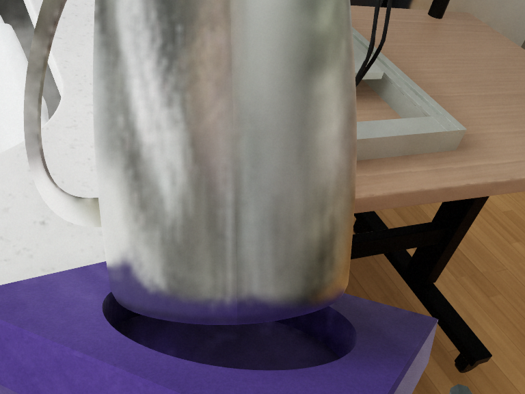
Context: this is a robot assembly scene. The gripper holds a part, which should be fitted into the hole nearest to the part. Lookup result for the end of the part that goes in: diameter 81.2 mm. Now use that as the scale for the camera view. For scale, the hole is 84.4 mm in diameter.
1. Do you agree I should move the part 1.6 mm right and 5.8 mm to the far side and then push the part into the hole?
No. That move goes the wrong way. Swing the part's back end 9° right, pivoting on its leading end. Move the part 1.6 mm right and 5.8 mm to the near side. Then push it straight in.
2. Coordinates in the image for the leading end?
(230, 288)
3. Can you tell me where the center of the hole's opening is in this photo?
(231, 312)
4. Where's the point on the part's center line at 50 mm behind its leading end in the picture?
(226, 140)
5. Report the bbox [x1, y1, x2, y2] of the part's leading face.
[114, 262, 344, 328]
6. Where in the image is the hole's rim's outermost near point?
(224, 367)
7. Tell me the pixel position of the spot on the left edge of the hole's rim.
(106, 295)
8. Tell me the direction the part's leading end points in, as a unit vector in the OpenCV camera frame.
[0.01, 0.97, 0.22]
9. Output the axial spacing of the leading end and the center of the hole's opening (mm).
6.5 mm
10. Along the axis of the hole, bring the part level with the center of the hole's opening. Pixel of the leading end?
(227, 306)
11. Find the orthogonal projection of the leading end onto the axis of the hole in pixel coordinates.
(234, 294)
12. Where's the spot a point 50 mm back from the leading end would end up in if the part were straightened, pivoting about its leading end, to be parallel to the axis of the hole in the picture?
(250, 141)
